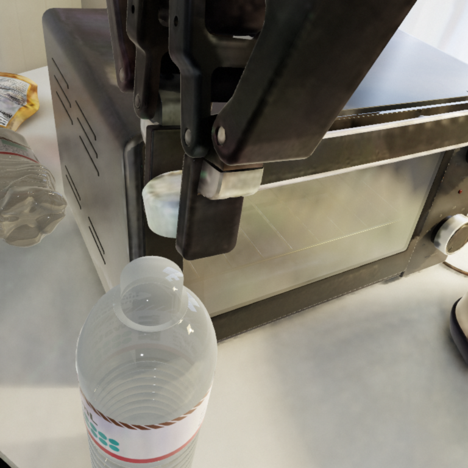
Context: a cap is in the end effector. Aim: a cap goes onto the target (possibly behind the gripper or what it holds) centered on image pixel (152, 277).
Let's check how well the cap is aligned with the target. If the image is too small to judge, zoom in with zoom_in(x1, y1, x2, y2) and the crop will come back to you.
zoom_in(60, 160, 230, 330)
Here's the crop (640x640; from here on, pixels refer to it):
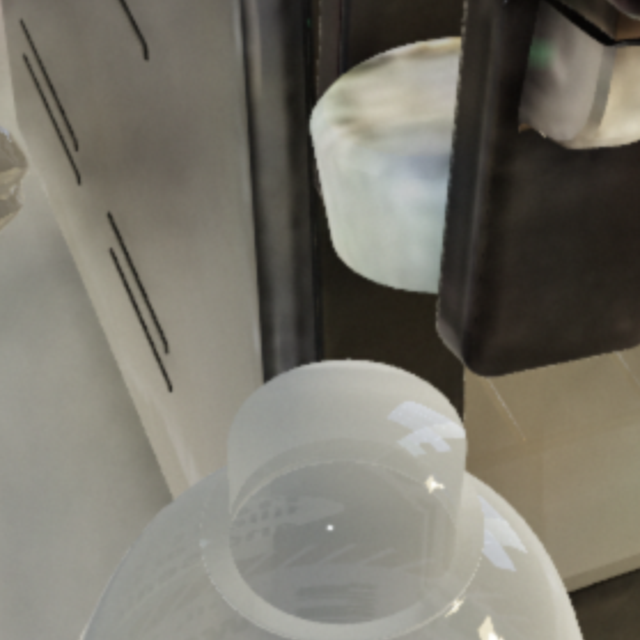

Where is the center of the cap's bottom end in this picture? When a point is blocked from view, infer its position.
[467, 216]

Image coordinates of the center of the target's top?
[348, 442]

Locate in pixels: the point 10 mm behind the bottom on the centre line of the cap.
[455, 129]

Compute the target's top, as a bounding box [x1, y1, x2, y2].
[227, 359, 466, 534]

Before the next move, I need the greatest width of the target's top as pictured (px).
239

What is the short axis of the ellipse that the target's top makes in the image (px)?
174

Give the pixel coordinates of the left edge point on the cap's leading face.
[331, 227]

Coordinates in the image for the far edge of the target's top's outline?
[357, 358]

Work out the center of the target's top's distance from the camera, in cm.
17.1 cm

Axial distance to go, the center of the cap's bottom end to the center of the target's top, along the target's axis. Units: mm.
20.5 mm

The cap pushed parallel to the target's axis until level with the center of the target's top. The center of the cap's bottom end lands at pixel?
[452, 360]

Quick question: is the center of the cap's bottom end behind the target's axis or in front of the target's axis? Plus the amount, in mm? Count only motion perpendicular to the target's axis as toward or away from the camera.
12.8 mm behind

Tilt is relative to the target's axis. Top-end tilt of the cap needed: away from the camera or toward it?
The top end needs tilting 8° toward the camera.

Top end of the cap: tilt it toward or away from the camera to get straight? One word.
toward

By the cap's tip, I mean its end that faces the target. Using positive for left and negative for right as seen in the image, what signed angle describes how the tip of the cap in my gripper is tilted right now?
-11°

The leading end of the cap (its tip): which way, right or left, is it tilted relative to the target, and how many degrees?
Right, 11°
